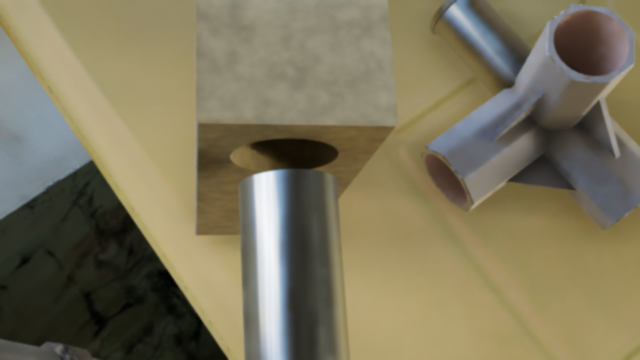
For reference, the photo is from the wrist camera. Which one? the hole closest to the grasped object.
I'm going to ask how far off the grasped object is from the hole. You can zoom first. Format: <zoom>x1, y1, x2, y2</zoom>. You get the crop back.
<zoom>70, 30, 400, 360</zoom>
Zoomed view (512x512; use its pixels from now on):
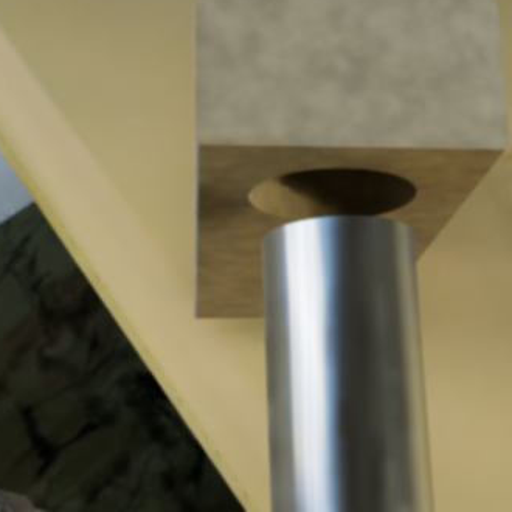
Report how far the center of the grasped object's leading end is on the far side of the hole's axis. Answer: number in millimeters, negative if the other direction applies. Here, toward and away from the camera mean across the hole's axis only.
-4
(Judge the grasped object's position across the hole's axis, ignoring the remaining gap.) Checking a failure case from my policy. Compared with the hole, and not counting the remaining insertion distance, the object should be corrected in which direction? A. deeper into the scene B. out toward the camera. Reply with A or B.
A
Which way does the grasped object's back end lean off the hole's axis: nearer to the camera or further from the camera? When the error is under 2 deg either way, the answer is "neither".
neither
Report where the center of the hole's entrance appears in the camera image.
[333, 196]
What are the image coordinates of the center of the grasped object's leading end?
[337, 236]
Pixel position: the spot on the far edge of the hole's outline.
[334, 220]
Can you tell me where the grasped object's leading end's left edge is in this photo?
[261, 240]
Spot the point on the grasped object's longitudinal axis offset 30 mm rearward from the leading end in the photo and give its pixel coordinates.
[350, 450]
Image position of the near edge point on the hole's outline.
[331, 168]
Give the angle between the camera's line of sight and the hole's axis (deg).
72 deg
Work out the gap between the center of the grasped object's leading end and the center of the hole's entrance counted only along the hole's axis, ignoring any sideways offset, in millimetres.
7 mm
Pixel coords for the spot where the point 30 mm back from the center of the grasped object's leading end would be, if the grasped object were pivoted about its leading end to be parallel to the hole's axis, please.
[346, 451]
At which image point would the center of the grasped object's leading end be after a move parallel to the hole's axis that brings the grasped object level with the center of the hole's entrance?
[336, 188]
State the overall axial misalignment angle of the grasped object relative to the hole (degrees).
1 deg
